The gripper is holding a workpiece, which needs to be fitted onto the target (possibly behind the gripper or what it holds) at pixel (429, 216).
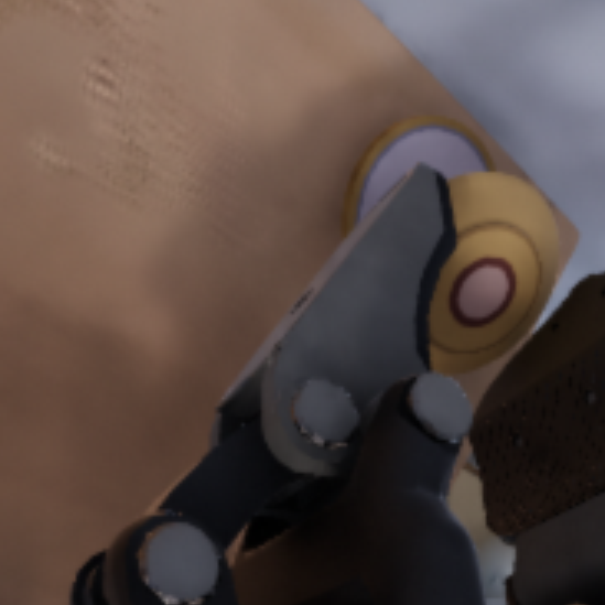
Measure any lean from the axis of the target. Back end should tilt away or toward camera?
away
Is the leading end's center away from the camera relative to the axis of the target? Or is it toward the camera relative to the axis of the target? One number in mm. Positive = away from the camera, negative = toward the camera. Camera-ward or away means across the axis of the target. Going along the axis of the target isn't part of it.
-6.6
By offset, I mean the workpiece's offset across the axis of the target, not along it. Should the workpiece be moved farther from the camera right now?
Yes
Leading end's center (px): [466, 278]
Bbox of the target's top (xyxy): [349, 116, 499, 314]
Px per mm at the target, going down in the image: 5.3
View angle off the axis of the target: 42.0°
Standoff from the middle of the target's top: 19.9 mm
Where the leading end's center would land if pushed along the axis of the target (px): [392, 259]
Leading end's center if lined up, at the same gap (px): [505, 231]
